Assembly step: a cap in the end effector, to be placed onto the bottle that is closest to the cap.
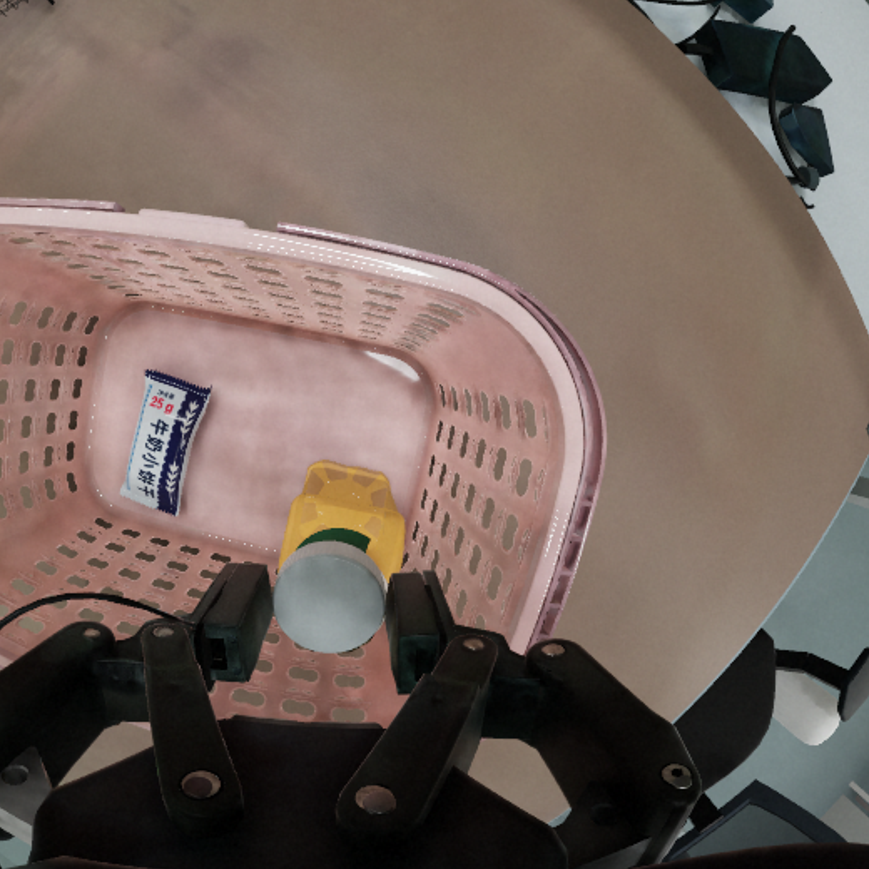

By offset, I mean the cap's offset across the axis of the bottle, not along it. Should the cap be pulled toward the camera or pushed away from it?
pushed
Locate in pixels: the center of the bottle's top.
(336, 617)
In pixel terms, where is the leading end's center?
(330, 591)
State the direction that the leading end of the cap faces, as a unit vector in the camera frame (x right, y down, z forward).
[-0.02, -0.05, 1.00]
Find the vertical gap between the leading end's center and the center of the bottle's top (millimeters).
3 mm
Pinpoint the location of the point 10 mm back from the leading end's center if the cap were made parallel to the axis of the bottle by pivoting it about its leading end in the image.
(328, 604)
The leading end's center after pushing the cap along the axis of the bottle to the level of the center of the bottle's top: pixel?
(330, 587)
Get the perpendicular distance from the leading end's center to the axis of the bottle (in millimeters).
13 mm
